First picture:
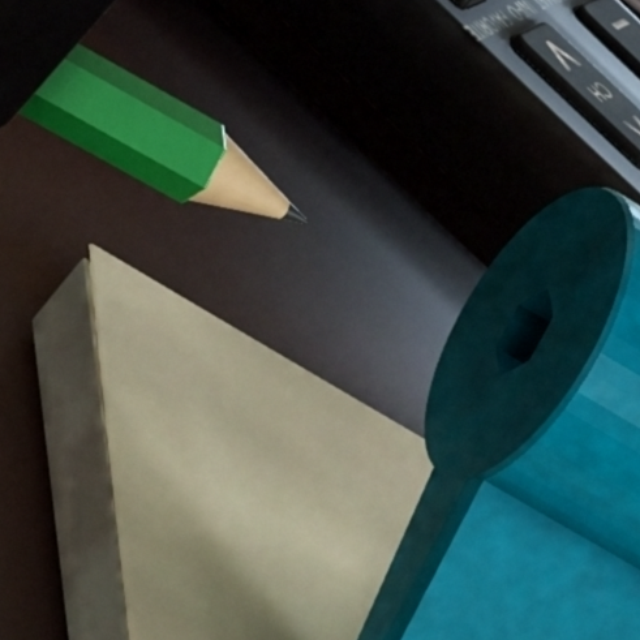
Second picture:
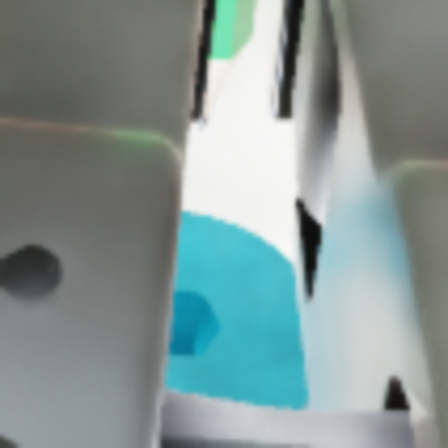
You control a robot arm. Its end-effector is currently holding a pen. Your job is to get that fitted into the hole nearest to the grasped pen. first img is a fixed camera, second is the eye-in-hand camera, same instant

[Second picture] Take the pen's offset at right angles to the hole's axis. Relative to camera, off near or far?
Far
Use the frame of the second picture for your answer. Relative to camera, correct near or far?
Near
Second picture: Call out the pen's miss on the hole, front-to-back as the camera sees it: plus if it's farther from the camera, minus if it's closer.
+1.7 mm
